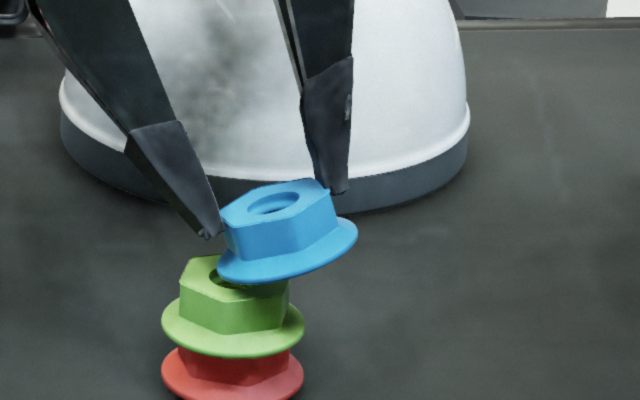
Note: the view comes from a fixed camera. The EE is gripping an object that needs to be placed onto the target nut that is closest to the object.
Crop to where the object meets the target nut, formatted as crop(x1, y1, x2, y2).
crop(10, 10, 400, 400)
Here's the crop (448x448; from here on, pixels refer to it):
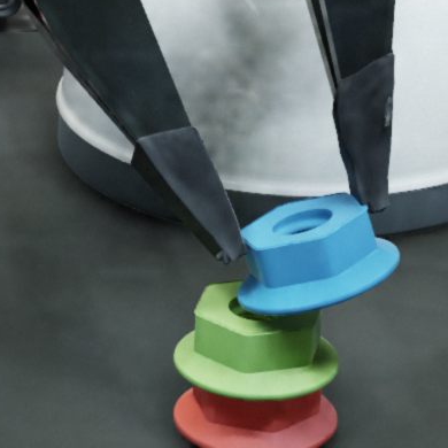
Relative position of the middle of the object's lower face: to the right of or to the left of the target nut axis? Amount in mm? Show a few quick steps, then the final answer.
Lower end at (319, 279), target nut at (259, 305)
Gap along the axis ≈ 6.6 mm
Pushed straight on, it lands at (317, 309)
Its miss has a component of 58.6 px right
Scale that way ≈ 4.89 px/mm
Offset = 58.6 / 4.89 = 12.0 mm
Final answer: 12.0 mm right
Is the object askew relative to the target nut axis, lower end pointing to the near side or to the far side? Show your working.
If it were straight, the object would be seen about 65° from end-on
It's seen about 70° from end-on
Its top leans 70 - 65 = 5° to the far side, so its lower end points to the near side
Final answer: near side
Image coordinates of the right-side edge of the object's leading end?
(400, 259)
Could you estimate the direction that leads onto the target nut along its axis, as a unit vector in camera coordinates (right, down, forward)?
[-0.06, 0.91, 0.40]
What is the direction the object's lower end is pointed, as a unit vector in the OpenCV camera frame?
[0.26, 0.91, 0.32]
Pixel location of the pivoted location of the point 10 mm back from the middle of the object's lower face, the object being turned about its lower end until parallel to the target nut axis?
(322, 235)
